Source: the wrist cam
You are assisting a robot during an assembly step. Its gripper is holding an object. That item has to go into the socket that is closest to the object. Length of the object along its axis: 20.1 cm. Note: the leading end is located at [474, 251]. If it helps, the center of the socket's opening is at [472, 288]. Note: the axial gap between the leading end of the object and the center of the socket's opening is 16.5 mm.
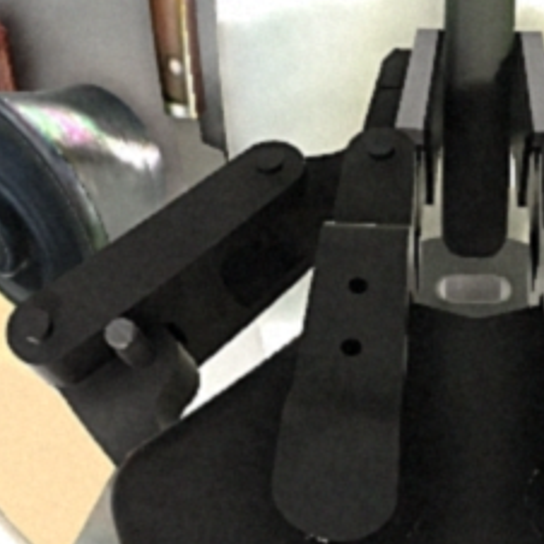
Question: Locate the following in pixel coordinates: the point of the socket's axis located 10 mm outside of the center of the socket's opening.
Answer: [473, 261]
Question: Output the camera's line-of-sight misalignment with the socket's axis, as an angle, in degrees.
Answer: 51.2°
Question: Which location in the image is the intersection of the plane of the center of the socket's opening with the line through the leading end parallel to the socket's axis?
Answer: [473, 297]
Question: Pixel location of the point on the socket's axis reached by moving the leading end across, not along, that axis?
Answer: [473, 243]
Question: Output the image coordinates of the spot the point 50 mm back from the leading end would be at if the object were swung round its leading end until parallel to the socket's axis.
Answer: [477, 77]
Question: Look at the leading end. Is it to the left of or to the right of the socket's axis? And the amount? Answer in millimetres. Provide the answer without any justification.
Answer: Right, 0.1 mm
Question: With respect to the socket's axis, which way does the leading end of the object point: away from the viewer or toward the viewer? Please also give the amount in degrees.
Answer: Away, 0.3°
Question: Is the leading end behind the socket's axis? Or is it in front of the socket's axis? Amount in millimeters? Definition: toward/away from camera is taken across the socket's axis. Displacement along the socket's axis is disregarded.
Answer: In front, 4.2 mm
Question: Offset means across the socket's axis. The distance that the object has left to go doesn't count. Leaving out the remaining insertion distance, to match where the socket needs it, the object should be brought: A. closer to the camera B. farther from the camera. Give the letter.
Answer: B
